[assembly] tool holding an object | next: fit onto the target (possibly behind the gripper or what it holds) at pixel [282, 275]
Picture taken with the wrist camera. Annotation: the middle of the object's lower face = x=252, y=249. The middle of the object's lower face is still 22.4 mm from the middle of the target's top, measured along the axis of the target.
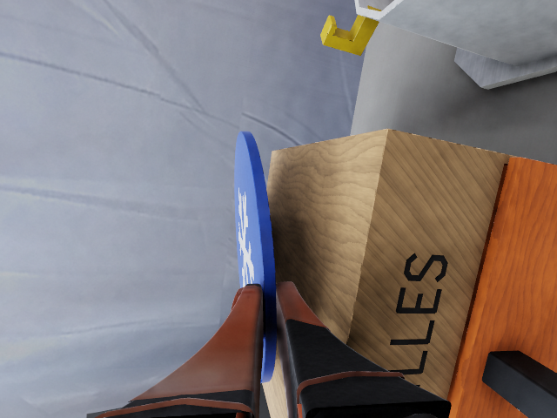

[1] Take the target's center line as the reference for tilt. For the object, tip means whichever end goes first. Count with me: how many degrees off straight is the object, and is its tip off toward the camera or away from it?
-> 4 degrees, toward the camera.

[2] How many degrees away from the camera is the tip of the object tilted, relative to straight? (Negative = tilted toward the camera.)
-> -4°

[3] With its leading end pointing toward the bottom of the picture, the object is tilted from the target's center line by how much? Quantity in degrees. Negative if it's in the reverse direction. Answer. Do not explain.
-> -9

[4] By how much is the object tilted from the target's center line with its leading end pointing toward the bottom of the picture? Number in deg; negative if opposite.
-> -9

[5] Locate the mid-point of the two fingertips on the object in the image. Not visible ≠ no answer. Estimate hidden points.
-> x=269, y=302

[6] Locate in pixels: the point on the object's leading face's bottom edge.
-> x=261, y=372

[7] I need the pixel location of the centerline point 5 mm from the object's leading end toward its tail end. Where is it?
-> x=244, y=250

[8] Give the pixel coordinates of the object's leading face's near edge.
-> x=273, y=245

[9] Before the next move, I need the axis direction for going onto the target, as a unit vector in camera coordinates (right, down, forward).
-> [0.96, 0.11, 0.26]

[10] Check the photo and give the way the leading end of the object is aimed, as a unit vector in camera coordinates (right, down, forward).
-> [0.97, -0.06, 0.22]

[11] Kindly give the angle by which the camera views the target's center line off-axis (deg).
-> 73°

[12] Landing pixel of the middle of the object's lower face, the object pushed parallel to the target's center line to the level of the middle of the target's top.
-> x=284, y=251
